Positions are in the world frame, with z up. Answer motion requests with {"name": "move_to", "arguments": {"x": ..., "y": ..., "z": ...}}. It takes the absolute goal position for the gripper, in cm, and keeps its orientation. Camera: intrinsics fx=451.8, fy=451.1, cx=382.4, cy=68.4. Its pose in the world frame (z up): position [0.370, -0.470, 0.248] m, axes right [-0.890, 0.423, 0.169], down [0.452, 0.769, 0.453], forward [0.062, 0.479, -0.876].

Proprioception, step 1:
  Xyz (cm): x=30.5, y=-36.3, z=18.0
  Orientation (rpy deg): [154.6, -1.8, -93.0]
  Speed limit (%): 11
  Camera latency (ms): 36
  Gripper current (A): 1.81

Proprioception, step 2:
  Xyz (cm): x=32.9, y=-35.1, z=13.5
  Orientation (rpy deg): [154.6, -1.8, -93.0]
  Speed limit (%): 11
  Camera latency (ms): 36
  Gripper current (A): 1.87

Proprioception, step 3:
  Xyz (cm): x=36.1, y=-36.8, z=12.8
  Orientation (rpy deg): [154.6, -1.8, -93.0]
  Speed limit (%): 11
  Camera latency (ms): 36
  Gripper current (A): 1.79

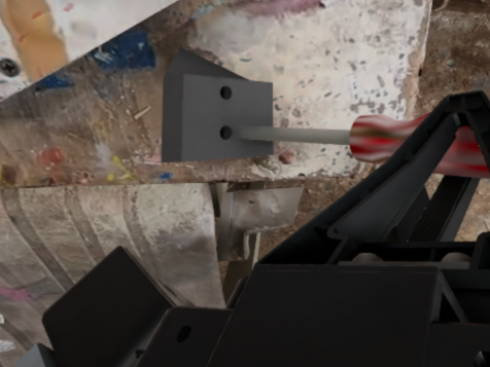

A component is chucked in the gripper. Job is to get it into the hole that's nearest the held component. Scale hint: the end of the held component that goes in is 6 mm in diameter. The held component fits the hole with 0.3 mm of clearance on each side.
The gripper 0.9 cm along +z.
{"name": "move_to", "arguments": {"x": 36.1, "y": -36.8, "z": 13.7}}

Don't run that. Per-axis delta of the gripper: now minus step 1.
x=5.6, y=-0.5, z=-5.2

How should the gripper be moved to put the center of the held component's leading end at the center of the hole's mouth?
{"name": "move_to", "arguments": {"x": 36.4, "y": -37.1, "z": 13.0}}
